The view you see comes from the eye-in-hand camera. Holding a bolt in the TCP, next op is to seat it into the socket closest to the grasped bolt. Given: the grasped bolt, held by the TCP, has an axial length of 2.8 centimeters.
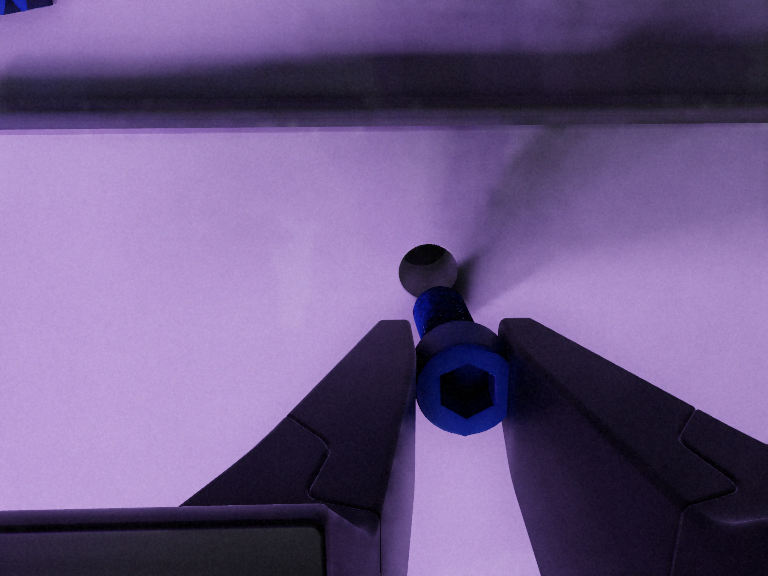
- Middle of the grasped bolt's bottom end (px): (439, 309)
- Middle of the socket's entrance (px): (428, 272)
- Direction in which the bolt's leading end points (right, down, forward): [-0.02, -0.33, 0.94]
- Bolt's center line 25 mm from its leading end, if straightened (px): (456, 391)
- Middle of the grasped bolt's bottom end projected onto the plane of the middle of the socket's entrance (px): (438, 306)
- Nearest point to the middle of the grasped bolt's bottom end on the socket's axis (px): (428, 274)

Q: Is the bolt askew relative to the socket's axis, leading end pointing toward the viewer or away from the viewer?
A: Away

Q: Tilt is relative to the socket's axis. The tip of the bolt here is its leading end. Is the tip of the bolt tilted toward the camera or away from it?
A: away

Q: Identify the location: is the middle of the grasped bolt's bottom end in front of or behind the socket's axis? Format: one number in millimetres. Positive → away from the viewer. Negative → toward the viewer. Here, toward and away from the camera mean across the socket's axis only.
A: +6.1

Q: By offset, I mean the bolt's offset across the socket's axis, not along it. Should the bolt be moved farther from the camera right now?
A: No
